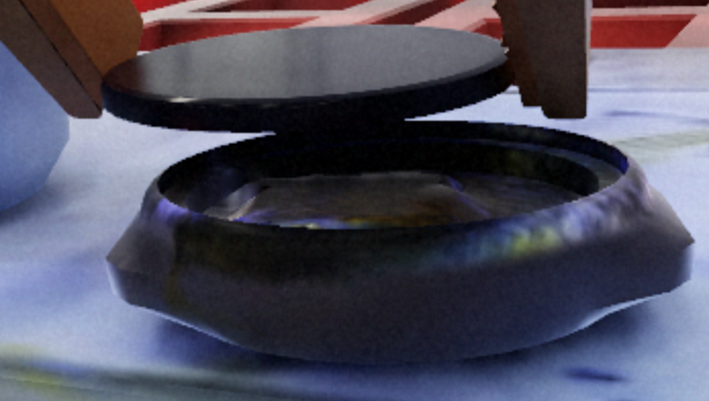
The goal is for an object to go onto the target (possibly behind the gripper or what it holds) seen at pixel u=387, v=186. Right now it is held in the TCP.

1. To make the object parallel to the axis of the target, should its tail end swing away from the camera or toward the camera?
away
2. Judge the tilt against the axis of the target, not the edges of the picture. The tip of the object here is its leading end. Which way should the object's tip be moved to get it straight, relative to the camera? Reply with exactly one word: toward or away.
toward
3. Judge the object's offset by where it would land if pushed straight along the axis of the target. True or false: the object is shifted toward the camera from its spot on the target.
False
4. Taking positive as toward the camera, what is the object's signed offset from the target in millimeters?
-15 mm
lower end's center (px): [305, 84]
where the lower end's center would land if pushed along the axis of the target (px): [310, 157]
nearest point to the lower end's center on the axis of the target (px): [382, 105]
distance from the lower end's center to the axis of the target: 17 mm
